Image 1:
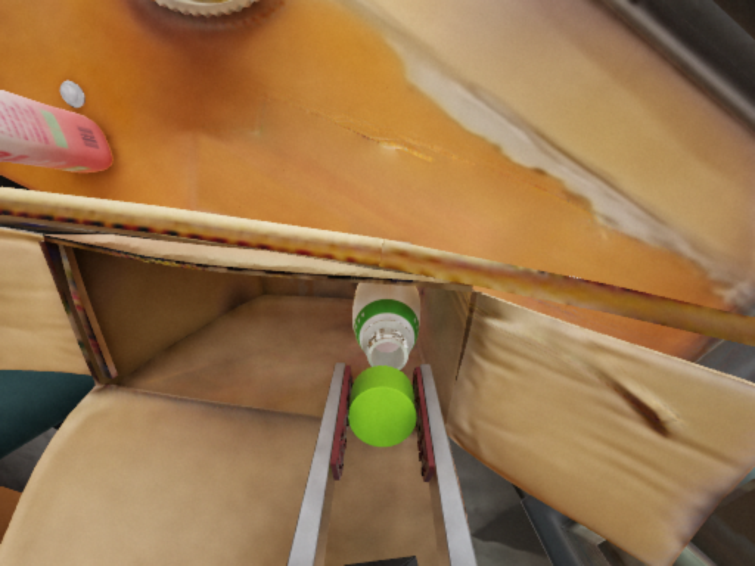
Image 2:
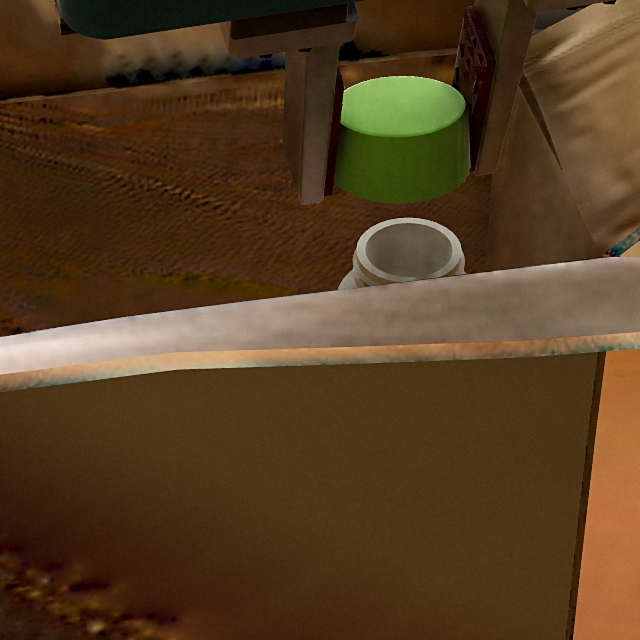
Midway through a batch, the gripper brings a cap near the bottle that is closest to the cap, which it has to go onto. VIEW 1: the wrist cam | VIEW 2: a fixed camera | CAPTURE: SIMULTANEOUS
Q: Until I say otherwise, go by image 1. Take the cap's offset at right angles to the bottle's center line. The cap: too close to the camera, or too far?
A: Too far
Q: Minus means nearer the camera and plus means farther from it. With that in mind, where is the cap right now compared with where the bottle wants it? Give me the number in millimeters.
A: +3.1 mm
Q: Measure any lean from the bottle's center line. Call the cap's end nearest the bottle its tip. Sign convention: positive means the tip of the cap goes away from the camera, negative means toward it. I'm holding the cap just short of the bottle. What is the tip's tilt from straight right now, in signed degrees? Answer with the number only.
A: 8
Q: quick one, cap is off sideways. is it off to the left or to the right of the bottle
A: to the left
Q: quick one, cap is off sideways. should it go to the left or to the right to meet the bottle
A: to the right
